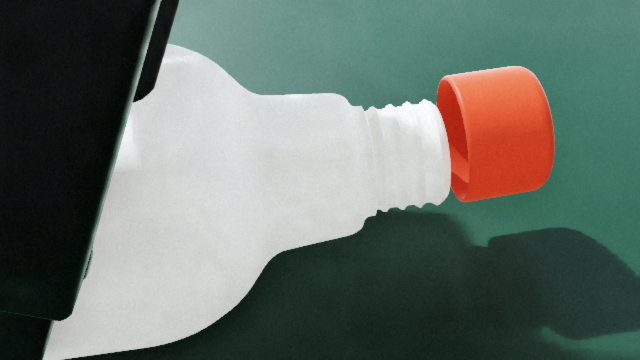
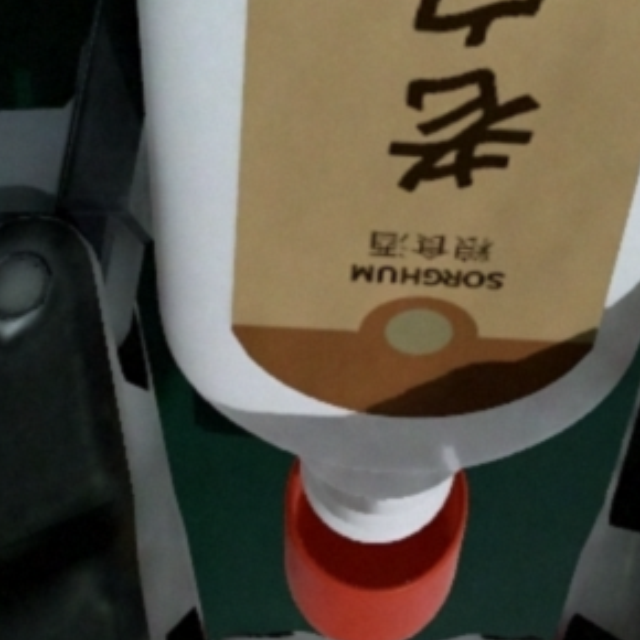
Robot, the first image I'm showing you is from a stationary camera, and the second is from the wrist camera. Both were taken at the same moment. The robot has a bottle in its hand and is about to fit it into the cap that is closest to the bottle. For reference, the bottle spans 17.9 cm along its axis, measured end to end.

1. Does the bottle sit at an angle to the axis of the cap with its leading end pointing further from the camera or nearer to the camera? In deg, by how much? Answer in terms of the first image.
further, 1 degree

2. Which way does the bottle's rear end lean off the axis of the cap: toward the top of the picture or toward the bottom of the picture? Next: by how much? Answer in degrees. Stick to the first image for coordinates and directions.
up, 1 degree

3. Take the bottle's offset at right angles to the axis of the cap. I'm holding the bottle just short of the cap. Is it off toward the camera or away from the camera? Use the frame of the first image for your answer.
It's off away from the camera.

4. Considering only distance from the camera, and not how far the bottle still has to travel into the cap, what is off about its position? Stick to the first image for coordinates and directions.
It is too far from the camera

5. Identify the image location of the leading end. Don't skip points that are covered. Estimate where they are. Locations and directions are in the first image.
(438, 151)

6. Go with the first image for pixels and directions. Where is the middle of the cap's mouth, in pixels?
(451, 139)

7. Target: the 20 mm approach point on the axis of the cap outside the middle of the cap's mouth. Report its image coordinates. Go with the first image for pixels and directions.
(365, 153)

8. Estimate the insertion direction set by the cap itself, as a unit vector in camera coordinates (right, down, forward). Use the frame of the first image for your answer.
[0.99, -0.15, 0.02]

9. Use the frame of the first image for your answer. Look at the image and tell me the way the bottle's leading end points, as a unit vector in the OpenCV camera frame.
[0.99, -0.13, 0.03]

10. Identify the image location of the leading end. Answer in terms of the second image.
(377, 464)

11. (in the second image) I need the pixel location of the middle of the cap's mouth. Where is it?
(377, 492)

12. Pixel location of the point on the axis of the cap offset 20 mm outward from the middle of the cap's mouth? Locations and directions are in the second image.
(386, 416)

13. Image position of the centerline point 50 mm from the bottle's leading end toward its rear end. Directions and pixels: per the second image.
(400, 262)

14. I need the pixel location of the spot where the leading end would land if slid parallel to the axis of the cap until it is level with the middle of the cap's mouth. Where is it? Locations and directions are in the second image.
(376, 476)

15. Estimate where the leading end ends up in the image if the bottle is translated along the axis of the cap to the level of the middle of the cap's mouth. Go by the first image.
(452, 149)
